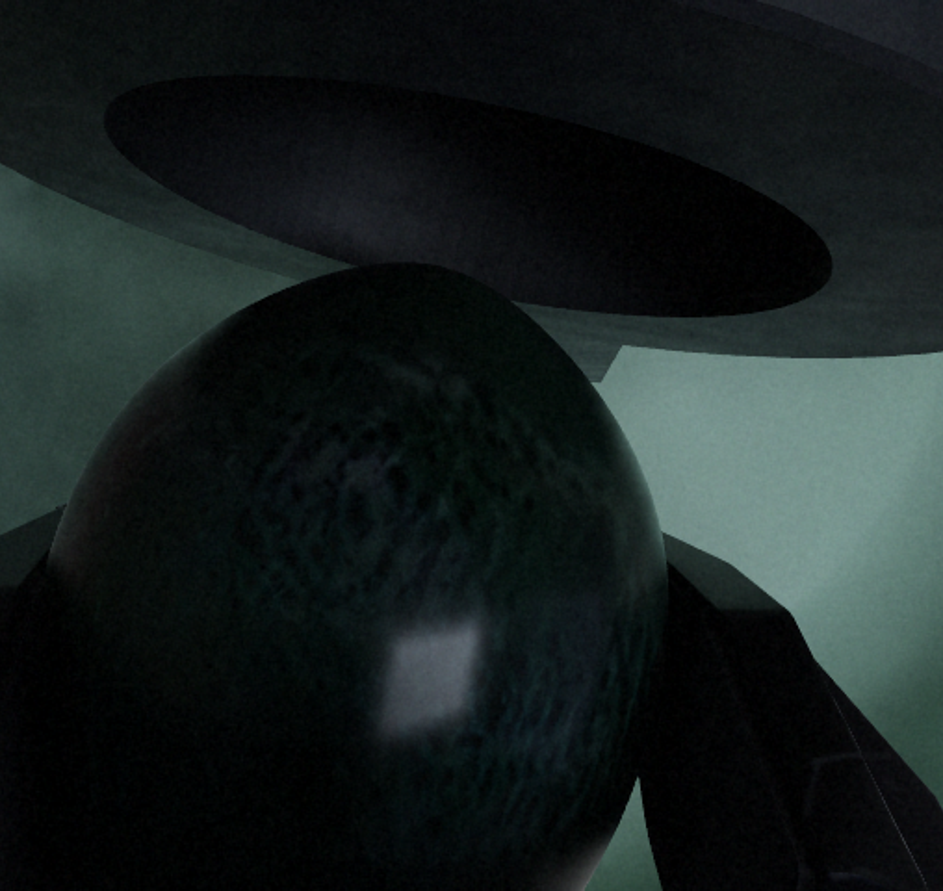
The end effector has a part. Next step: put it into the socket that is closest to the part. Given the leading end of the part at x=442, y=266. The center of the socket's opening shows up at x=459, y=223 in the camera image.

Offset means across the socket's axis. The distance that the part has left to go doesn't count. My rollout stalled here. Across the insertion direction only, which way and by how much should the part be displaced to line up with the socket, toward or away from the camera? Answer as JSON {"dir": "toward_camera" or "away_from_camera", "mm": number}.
{"dir": "toward_camera", "mm": 9}
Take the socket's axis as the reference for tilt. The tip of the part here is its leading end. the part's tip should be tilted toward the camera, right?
no
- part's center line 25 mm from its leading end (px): x=375, y=530
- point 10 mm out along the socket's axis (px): x=433, y=341
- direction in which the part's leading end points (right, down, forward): [0.24, -0.96, -0.15]
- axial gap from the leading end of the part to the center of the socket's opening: 0.002 m
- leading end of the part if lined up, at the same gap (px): x=454, y=245
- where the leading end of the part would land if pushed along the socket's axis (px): x=446, y=246
